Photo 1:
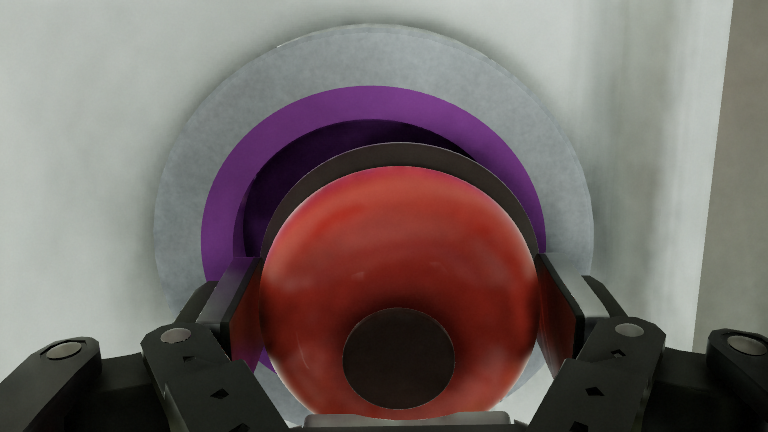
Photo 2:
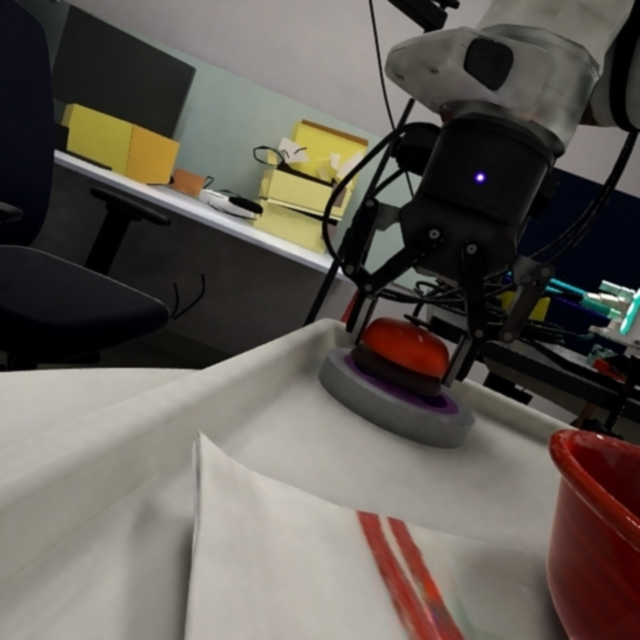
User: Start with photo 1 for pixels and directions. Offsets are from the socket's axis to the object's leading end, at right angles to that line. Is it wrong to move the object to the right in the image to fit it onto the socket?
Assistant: Yes
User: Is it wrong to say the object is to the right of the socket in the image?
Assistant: No
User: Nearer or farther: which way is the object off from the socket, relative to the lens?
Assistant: Farther
